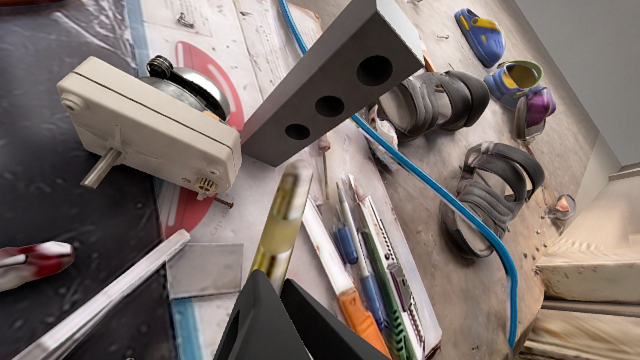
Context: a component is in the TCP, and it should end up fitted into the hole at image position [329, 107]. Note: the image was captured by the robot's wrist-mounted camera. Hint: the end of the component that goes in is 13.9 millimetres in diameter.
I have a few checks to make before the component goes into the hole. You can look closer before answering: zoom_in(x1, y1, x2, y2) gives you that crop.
zoom_in(140, 10, 390, 260)
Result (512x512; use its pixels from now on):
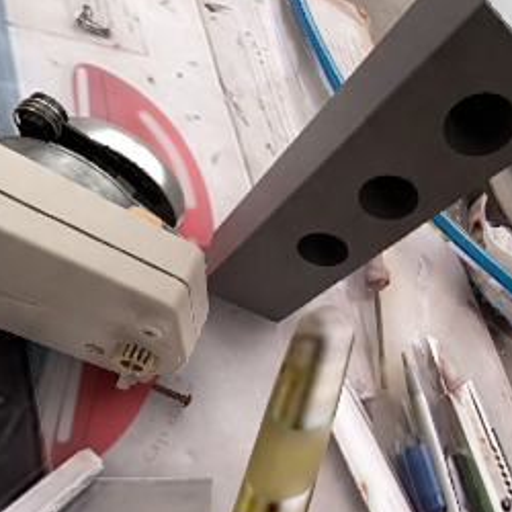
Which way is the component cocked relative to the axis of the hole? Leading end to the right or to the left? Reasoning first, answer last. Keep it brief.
Leading end at (331, 311)
30 mm back along its center line: (295, 431)
If it were straight, that would be at (317, 434)
The difference has a component of 22.2 px to the left
At about 4.82 px/mm, that's 22.2 / 4.82 = 4.6 mm
Its back end leans asin(4.6 / 30) = 9° that way, so its leading end points to the right
=> right
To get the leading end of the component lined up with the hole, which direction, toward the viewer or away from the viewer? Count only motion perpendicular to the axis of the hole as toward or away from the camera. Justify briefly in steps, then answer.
Leading end at (331, 311), hole at (388, 198)
Gap along the axis ≈ 34.8 mm
Pushed straight in, it lands at (345, 202)
Its miss has a component of 7.6 px away from the viewer
Scale that way ≈ 2.73 px/mm
Offset = 7.6 / 2.73 = 2.8 mm
=> toward
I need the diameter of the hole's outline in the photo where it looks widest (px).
61
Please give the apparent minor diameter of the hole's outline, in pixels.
45
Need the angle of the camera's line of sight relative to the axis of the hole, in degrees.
45
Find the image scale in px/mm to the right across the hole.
3.8
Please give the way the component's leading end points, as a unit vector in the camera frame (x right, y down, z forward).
[0.22, -0.87, 0.44]
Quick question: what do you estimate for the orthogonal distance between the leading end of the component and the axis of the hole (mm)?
11.8
